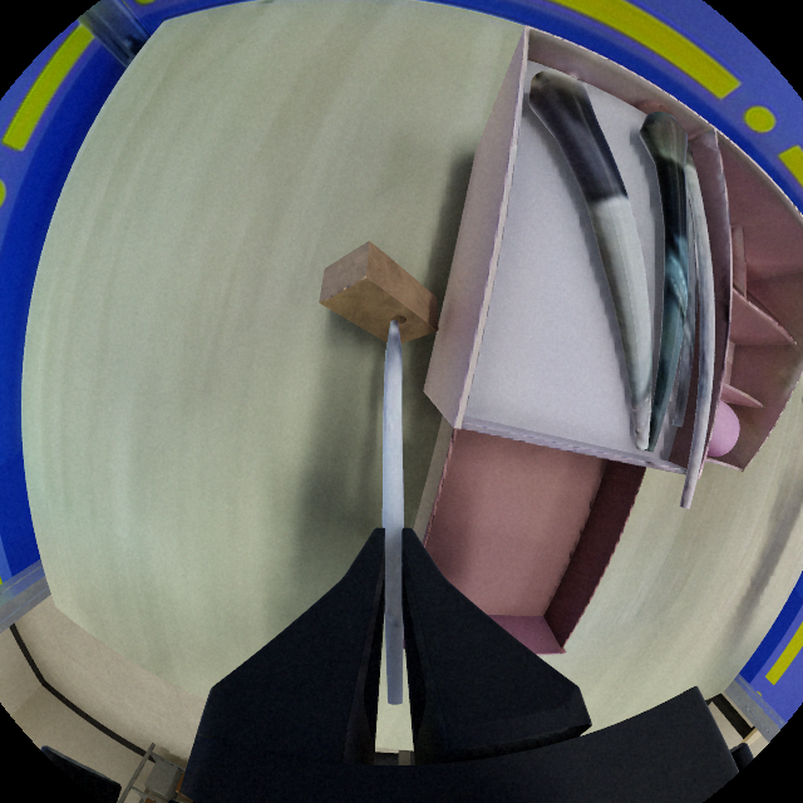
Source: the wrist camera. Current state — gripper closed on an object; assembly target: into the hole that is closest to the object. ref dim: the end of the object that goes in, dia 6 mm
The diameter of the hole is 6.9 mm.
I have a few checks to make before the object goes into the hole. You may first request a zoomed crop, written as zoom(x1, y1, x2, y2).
zoom(340, 280, 470, 410)
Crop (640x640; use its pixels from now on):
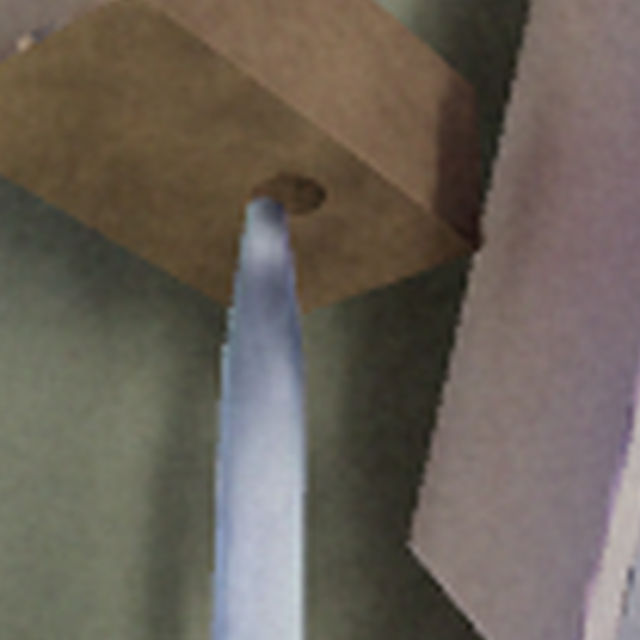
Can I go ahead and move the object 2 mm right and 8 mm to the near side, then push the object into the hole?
Not yet. That move goes the wrong way. Swing the object's rear end 6 degrees to the far side, pivoting on its leading end. Move the object 2 mm right and 8 mm to the far side. Then guide it straight in.
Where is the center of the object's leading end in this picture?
[266, 210]
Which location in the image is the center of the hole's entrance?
[289, 195]
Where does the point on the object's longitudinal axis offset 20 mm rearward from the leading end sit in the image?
[264, 411]
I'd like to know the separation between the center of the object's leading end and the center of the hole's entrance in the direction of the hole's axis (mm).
7
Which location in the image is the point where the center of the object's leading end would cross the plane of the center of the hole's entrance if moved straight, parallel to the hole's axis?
[267, 145]
